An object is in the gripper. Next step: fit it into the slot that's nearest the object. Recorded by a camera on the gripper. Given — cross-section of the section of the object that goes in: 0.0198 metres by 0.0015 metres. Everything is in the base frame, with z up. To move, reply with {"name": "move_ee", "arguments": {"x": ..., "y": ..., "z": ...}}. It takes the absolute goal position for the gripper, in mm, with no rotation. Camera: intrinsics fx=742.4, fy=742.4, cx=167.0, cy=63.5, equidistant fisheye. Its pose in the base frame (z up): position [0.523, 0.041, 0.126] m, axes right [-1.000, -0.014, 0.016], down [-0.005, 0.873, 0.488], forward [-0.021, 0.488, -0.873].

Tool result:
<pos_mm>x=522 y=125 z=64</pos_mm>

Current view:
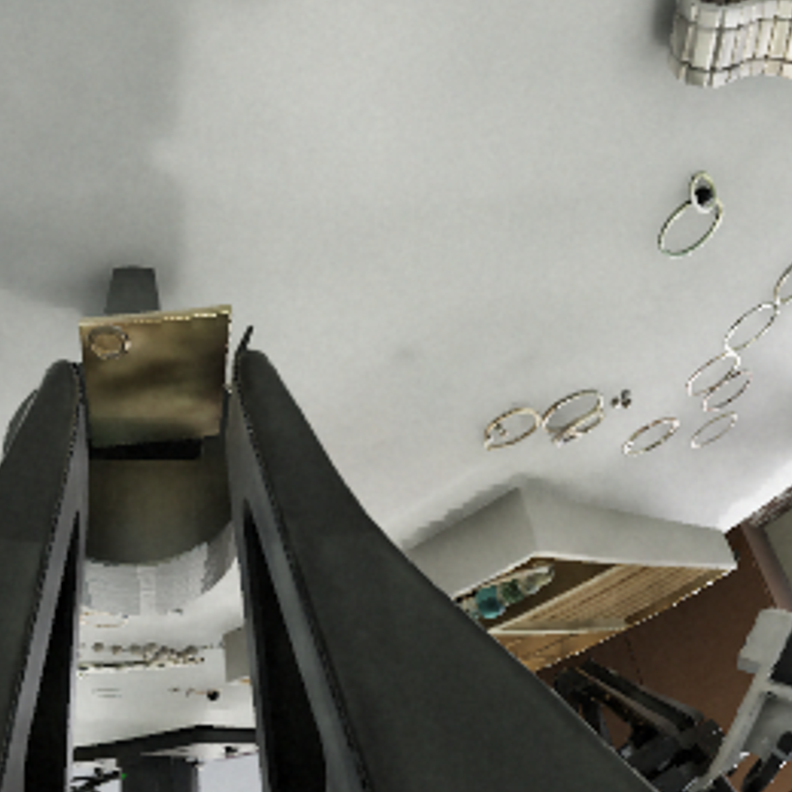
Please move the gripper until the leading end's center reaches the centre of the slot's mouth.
{"name": "move_ee", "arguments": {"x": 526, "y": 127, "z": 65}}
